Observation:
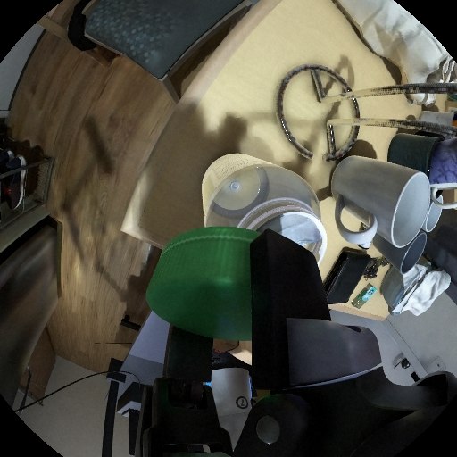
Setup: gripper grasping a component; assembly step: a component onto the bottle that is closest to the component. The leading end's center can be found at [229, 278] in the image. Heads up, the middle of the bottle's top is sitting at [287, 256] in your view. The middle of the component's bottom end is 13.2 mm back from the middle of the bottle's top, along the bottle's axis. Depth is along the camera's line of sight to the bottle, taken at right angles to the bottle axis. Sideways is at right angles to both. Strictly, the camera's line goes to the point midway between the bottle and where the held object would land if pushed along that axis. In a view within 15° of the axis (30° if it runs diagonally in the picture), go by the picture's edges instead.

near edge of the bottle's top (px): [273, 216]
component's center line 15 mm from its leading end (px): [225, 311]
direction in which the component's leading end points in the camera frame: [0.11, -0.68, 0.73]
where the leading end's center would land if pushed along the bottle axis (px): [225, 260]
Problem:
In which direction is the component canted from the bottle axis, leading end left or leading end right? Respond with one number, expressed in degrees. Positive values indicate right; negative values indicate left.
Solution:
20
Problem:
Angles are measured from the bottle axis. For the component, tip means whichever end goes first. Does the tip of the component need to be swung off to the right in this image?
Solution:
No.
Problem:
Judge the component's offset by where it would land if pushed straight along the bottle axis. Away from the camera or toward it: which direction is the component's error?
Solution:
Toward the camera.
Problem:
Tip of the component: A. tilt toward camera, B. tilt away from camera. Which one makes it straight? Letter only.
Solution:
B
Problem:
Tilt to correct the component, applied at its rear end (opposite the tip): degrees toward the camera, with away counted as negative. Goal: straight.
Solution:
10°
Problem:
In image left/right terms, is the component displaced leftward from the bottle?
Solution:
Yes
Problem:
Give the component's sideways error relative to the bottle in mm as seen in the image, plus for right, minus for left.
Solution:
-28 mm
